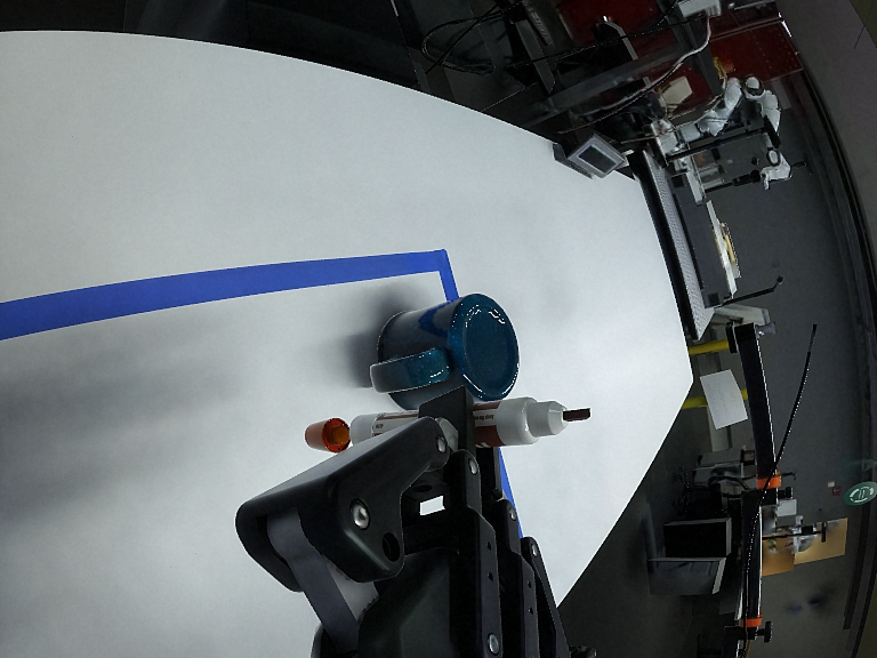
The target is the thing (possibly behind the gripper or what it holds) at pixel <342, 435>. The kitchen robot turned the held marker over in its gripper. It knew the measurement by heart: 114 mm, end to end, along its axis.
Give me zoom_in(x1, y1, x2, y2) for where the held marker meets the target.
zoom_in(280, 360, 400, 480)
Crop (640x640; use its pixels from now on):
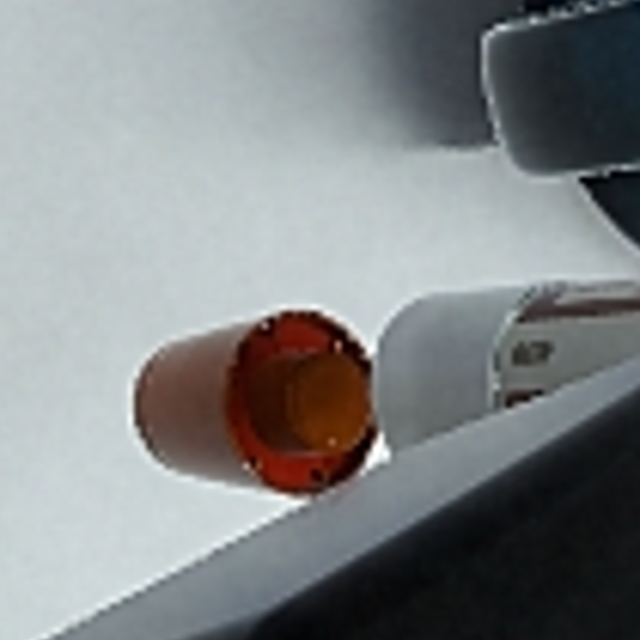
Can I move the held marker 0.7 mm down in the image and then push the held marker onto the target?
No. Tilt the held marker's tail end 4.4° towards the camera, pivoting on its leading end. Then make that move, and slide it straight on.
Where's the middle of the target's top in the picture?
(335, 402)
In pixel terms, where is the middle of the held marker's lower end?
(444, 390)
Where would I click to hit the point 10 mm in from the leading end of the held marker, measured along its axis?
(518, 386)
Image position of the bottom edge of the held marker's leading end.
(451, 488)
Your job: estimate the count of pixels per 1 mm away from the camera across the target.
8.5
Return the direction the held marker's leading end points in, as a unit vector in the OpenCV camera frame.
[-0.77, 0.20, 0.61]
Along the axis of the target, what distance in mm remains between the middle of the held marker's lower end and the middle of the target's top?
18.7 mm
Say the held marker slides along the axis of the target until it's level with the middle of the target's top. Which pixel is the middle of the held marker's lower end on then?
(331, 395)
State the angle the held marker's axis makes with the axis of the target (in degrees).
4.4
